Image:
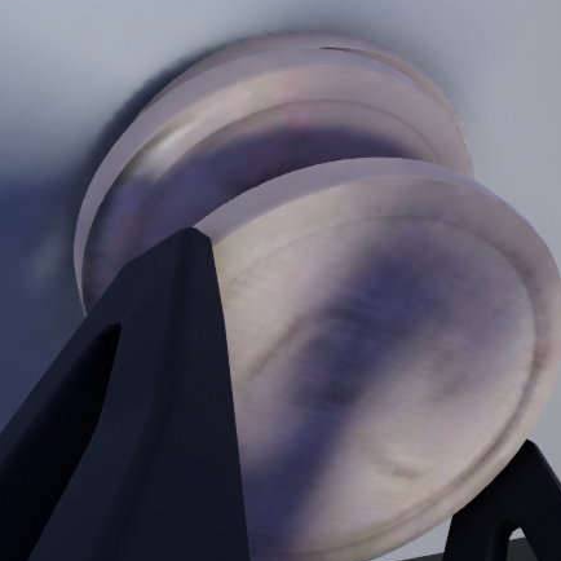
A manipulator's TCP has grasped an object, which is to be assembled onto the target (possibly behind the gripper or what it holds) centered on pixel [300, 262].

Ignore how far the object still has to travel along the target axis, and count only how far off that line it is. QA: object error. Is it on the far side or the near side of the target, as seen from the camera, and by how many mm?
Far side, 3.9 mm
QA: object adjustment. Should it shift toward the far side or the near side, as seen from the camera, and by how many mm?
Near side, 3.9 mm
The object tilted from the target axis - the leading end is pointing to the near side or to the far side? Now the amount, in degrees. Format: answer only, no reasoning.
Far side, 9 degrees
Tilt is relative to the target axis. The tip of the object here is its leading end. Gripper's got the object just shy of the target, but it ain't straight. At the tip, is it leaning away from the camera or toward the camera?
Away
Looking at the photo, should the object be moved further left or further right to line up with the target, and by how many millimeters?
Further right, 3.3 mm
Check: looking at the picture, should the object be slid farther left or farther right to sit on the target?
Farther right
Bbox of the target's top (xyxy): [81, 66, 478, 406]
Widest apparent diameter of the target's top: 420 px
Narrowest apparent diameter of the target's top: 312 px
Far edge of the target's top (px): (360, 371)
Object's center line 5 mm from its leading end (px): (353, 392)
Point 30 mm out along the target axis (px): (364, 371)
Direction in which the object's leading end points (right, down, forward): [-0.38, -0.46, 0.80]
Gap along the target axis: 25.4 mm
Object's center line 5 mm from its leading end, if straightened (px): (355, 395)
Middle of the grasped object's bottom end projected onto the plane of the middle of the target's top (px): (293, 283)
